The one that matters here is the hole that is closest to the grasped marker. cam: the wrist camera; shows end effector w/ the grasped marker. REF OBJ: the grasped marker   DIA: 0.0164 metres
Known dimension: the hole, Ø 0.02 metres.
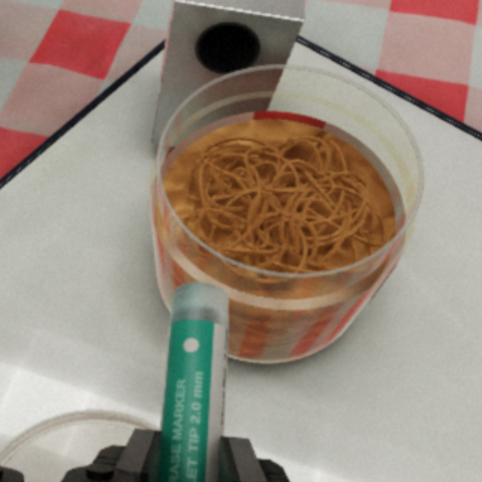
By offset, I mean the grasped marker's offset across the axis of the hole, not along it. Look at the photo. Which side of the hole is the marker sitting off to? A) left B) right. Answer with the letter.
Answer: A
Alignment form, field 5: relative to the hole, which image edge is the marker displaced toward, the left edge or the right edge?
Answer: Left edge
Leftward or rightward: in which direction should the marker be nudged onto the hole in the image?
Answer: Rightward
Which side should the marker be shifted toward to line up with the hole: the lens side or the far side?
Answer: the lens side
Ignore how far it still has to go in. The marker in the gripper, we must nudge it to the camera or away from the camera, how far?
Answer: To the camera, 4.1 mm.
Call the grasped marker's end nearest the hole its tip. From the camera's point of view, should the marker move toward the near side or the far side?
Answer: Toward the near side.
